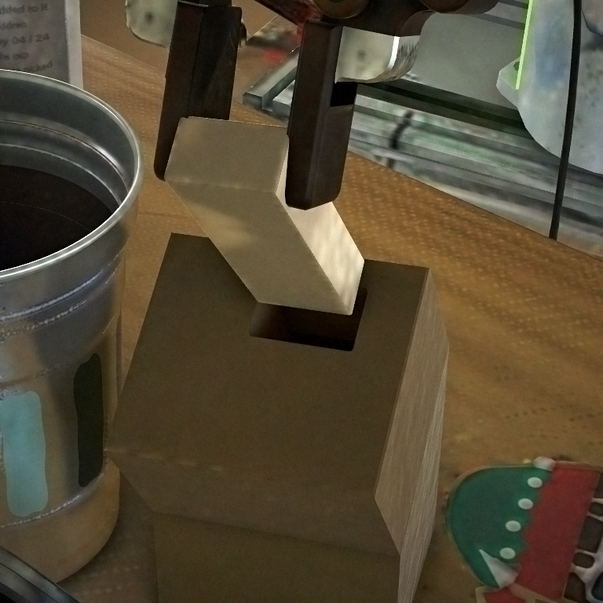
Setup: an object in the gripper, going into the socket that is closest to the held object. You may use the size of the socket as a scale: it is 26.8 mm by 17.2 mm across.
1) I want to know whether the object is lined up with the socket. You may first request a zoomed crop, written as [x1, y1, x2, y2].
[130, 80, 500, 450]
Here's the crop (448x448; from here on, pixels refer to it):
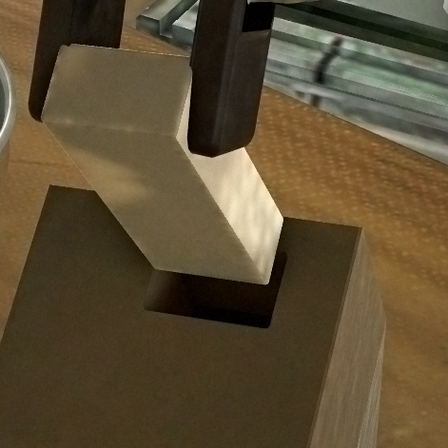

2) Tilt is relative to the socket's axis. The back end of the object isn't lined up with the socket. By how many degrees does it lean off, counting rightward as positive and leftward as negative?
-5°

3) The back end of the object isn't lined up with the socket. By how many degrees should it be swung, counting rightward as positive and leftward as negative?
+5°

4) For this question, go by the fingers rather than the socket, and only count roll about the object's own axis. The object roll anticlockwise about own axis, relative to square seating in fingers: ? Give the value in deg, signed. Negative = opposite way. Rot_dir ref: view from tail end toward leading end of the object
5

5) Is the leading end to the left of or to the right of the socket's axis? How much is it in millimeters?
Right, 3.6 mm

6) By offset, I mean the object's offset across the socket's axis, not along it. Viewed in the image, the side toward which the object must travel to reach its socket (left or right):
Left

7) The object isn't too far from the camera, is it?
Yes, it is.

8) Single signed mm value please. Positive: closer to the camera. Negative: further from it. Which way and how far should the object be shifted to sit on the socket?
5.6

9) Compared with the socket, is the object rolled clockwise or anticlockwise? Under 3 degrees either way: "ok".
ok

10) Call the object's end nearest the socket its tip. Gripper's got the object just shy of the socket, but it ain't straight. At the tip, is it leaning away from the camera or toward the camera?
Away

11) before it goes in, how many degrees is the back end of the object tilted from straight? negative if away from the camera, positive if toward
+5°
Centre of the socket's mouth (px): (215, 281)
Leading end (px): (219, 243)
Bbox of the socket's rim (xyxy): [141, 234, 288, 329]
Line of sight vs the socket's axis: 28 degrees
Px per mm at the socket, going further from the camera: 4.4
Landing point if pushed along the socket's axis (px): (222, 251)
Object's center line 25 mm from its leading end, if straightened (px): (195, 184)
